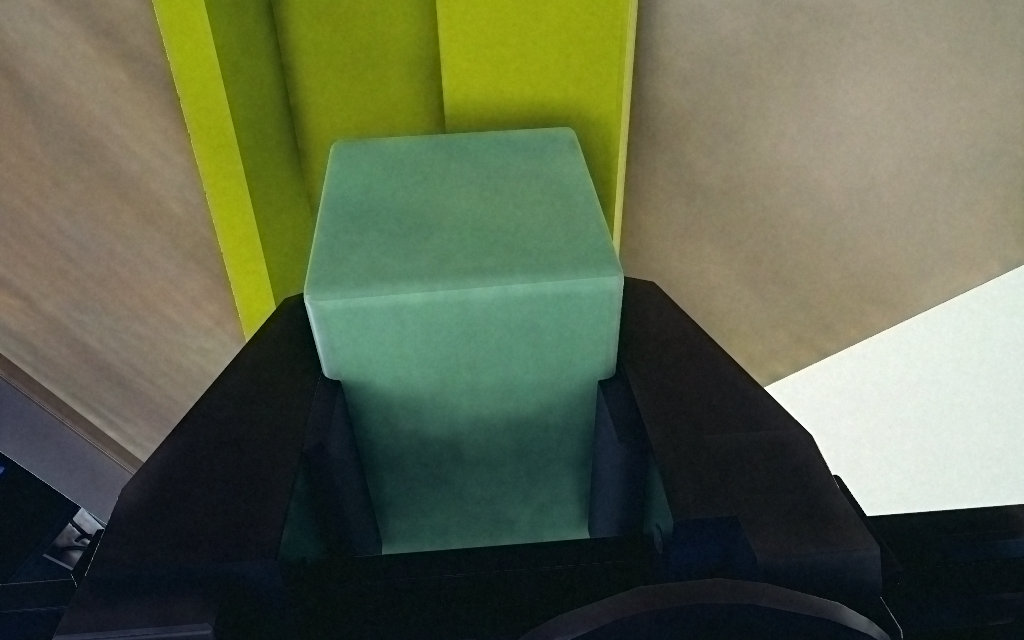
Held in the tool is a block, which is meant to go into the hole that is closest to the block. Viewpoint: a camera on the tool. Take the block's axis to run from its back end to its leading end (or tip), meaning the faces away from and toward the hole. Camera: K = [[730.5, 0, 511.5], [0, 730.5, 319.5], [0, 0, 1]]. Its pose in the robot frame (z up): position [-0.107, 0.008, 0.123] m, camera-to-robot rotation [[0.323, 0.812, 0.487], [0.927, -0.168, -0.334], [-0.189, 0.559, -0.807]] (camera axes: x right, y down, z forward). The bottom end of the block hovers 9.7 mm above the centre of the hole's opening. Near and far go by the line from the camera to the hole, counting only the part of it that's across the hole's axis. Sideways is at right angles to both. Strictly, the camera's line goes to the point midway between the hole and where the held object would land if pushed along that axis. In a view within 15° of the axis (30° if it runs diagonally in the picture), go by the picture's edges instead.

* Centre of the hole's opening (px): [349, 203]
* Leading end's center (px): [469, 328]
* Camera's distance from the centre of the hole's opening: 11.3 cm
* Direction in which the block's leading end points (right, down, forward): [-0.08, -0.65, 0.76]
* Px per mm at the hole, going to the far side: 5.6
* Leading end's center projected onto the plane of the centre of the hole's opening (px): [484, 292]
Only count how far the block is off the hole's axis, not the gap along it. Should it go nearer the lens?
Yes
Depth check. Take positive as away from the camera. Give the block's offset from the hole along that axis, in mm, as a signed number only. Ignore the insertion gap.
+1.0
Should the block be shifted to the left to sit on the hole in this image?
Yes
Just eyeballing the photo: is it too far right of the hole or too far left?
It's too far right.
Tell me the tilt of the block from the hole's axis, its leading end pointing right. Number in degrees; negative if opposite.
-16.4
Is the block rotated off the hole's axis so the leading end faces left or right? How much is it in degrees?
16.4° left
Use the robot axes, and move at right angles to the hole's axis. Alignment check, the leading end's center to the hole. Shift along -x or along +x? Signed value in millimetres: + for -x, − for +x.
19.2
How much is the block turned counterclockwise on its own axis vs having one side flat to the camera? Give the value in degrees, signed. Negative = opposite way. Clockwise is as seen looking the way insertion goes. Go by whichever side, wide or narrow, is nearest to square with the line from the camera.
1.0
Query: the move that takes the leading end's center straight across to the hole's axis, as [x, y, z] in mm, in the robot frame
[-19.2, -14.8, 0.0]
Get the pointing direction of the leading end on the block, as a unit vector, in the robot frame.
[-0.18, -0.22, -0.96]
